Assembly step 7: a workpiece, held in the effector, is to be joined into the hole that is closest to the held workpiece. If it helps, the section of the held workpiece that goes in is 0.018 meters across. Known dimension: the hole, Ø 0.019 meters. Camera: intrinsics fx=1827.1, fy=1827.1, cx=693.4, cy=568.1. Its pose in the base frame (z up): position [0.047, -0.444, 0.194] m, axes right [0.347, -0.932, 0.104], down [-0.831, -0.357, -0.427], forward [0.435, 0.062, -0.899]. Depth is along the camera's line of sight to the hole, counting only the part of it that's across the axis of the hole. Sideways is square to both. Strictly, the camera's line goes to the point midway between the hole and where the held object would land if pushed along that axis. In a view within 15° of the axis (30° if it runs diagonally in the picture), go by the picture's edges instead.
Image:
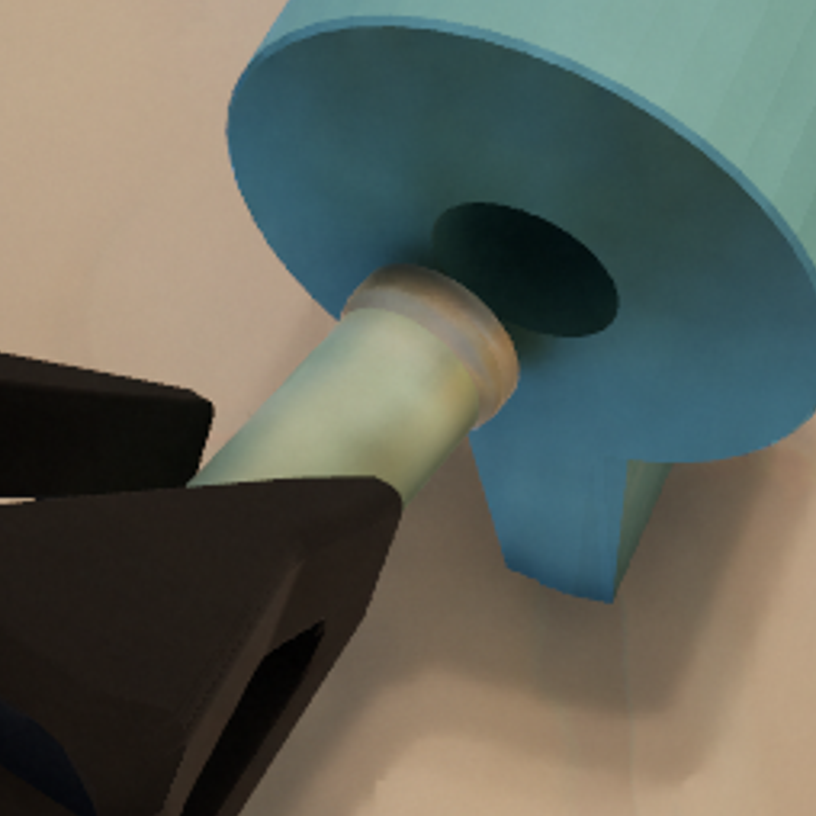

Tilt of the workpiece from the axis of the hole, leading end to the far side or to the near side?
far side
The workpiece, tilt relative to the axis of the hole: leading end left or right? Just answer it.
right
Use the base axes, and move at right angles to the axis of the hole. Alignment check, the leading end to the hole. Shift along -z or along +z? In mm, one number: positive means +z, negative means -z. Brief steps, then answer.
Move right ≈ 4.2 mm, along [0.00, -0.97, -0.25]
Move to the far side ≈ -12.2 mm, along [0.00, 0.25, -0.97]
z: 4.2 × -0.25 + -12.2 × -0.97 = 10.8 mm
=> 10.8
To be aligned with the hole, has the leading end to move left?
no
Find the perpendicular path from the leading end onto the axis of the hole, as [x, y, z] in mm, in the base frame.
[0.0, -7.1, 10.7]
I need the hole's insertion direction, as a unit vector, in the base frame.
[1.00, 0.00, 0.00]
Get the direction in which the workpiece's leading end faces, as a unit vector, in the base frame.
[0.98, -0.16, -0.14]
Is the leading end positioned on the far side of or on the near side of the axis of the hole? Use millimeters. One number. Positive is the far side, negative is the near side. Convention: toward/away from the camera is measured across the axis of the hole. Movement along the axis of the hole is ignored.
12.2
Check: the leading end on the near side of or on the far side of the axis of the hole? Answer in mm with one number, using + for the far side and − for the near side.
12.2
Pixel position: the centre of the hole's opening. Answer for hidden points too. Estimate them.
(524, 272)
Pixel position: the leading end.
(445, 330)
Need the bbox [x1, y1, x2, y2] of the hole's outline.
[432, 202, 618, 336]
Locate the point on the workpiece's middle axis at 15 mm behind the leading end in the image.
(357, 429)
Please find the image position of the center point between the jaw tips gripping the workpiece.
(277, 503)
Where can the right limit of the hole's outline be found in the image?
(614, 320)
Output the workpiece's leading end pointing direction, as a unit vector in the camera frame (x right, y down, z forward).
[0.48, -0.70, 0.54]
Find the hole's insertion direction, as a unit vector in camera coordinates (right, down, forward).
[0.35, -0.83, 0.43]
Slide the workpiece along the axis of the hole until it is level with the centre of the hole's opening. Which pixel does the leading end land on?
(456, 309)
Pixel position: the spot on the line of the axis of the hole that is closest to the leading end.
(513, 294)
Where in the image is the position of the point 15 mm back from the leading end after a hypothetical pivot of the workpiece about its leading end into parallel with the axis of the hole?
(381, 452)
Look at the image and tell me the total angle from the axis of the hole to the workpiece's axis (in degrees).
12
